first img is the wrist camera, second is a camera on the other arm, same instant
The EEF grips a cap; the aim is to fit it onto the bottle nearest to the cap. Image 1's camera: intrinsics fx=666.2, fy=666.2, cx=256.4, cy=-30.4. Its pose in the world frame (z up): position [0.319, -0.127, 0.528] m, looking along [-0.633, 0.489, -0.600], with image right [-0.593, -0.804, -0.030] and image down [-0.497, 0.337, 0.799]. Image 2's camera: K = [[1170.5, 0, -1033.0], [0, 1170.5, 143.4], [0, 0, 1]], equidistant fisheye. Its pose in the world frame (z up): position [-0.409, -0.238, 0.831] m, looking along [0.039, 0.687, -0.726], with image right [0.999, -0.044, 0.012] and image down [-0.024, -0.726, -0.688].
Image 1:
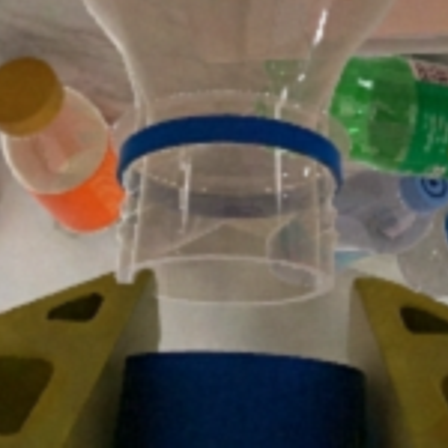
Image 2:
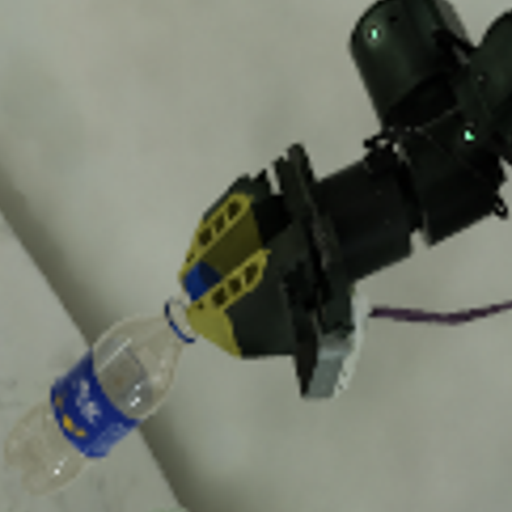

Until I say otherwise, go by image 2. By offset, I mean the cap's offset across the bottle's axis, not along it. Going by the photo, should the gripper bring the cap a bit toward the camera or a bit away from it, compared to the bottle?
A bit away from the camera, 5 mm.

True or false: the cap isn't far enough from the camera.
True

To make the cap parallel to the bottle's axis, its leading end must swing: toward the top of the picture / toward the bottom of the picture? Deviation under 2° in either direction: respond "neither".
neither

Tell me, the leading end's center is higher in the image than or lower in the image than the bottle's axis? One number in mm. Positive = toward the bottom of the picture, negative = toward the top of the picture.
-3

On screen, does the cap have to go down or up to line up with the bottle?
Down

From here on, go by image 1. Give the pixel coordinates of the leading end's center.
(239,370)

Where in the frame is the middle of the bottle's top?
(225,285)

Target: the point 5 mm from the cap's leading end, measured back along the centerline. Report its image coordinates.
(237,423)

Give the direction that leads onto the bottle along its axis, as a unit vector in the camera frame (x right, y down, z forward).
[0.03, -0.80, 0.60]

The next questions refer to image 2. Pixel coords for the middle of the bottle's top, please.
(196,305)

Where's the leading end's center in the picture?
(199,295)

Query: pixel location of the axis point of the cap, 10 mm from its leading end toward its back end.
(210,283)

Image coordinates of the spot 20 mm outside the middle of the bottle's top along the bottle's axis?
(217,282)

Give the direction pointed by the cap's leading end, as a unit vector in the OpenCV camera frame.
[-0.02, 0.69, 0.72]

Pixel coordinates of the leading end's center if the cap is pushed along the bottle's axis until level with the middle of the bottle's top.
(191,304)

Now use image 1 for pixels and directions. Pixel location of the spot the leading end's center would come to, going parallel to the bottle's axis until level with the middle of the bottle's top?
(242,295)
